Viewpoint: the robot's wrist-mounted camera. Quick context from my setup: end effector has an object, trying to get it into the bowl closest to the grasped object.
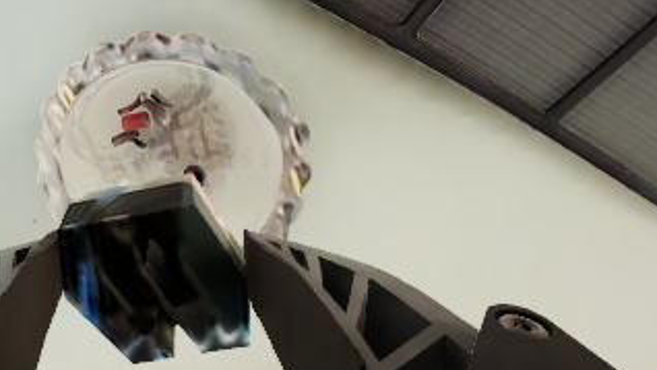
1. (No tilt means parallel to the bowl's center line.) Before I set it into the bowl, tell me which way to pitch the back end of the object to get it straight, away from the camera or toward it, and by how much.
Away from the camera by 6°
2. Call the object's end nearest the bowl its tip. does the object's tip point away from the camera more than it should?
yes
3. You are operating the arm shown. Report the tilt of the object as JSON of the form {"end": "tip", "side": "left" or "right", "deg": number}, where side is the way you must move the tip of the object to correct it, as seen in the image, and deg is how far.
{"end": "tip", "side": "right", "deg": 10}
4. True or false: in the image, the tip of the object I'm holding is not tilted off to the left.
False
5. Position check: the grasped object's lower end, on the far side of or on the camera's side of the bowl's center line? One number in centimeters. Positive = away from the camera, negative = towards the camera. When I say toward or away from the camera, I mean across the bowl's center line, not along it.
1.28
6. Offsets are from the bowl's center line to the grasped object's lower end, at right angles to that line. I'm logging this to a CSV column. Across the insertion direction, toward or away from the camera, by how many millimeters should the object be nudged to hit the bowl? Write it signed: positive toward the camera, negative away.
12.8
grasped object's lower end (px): (159, 253)
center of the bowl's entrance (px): (166, 178)
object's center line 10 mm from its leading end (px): (160, 276)
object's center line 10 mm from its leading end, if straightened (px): (153, 278)
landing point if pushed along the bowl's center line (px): (169, 213)
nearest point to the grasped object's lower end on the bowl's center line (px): (155, 215)
